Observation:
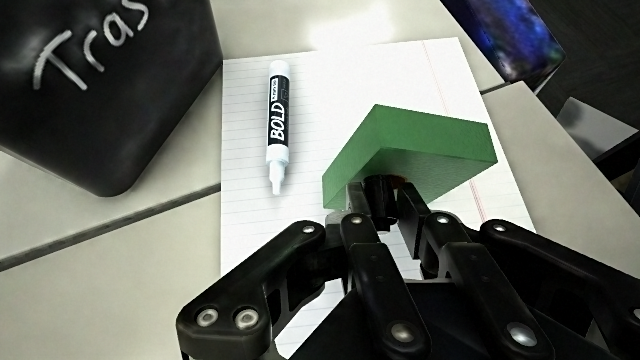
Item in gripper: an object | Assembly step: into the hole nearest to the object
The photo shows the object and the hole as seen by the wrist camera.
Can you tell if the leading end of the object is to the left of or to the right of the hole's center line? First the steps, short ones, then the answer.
Leading end at (376, 179), hole at (384, 183)
Gap along the axis ≈ 2.1 mm
Pushed straight in, it lands at (376, 176)
Its miss has a component of 7.7 px to the left
Scale that way ≈ 1.89 px/mm
Offset = 7.7 / 1.89 = 4.1 mm
Answer: left
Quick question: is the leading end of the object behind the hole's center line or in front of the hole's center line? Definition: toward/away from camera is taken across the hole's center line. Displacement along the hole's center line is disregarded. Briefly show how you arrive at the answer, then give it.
Leading end at (376, 179), hole at (384, 183)
Gap along the axis ≈ 2.1 mm
Pushed straight in, it lands at (376, 176)
Its miss has a component of 8.3 px toward the viewer
Scale that way ≈ 0.75 px/mm
Offset = 8.3 / 0.75 = 11.1 mm
Answer: in front
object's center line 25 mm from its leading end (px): (380, 226)
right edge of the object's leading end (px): (391, 178)
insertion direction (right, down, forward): [-0.03, -0.91, 0.41]
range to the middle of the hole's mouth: 18.6 cm
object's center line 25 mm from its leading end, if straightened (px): (382, 226)
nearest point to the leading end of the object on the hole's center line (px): (385, 187)
